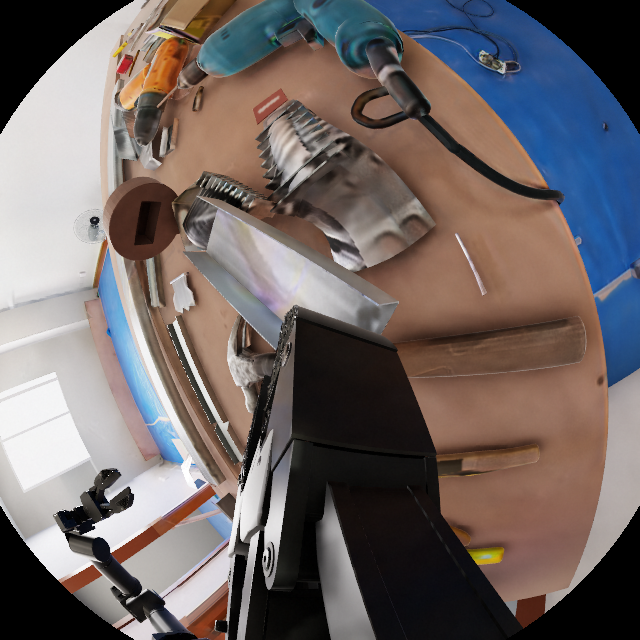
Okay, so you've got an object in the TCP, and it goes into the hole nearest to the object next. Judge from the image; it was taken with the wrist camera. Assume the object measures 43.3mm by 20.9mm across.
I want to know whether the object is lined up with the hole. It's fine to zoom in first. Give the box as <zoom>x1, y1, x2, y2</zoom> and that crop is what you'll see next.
<zoom>90, 60, 430, 400</zoom>
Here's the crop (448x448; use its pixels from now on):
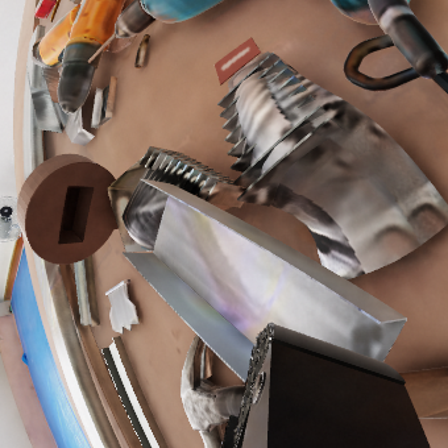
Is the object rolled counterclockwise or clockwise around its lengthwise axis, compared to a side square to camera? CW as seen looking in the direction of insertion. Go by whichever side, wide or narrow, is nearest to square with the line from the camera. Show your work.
Across its leading end, its midline runs from (137, 253) to (157, 181)
Square to the camera, that would run from (123, 249) to (170, 188)
So it's rolled about 27° counterclockwise
Answer: Counterclockwise
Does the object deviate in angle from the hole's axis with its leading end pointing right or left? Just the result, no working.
Right
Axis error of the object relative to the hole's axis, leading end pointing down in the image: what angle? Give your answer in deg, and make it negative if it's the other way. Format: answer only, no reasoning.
+9
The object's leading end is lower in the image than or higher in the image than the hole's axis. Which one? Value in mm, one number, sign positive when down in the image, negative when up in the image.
-12.6
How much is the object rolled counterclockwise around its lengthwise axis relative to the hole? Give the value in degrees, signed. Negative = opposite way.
-1
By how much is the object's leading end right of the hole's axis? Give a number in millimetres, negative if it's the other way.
+24.5
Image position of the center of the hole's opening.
(75, 215)
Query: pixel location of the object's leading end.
(146, 218)
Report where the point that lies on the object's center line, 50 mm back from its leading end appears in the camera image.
(187, 249)
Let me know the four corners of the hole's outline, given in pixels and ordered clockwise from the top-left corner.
(67, 186), (94, 186), (83, 242), (58, 244)
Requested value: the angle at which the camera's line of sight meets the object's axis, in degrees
29°
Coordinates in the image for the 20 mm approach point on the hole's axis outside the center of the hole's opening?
(85, 224)
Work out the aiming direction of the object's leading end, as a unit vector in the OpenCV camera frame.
[-0.70, -0.55, 0.46]
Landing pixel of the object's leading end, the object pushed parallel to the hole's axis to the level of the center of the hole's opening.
(95, 182)
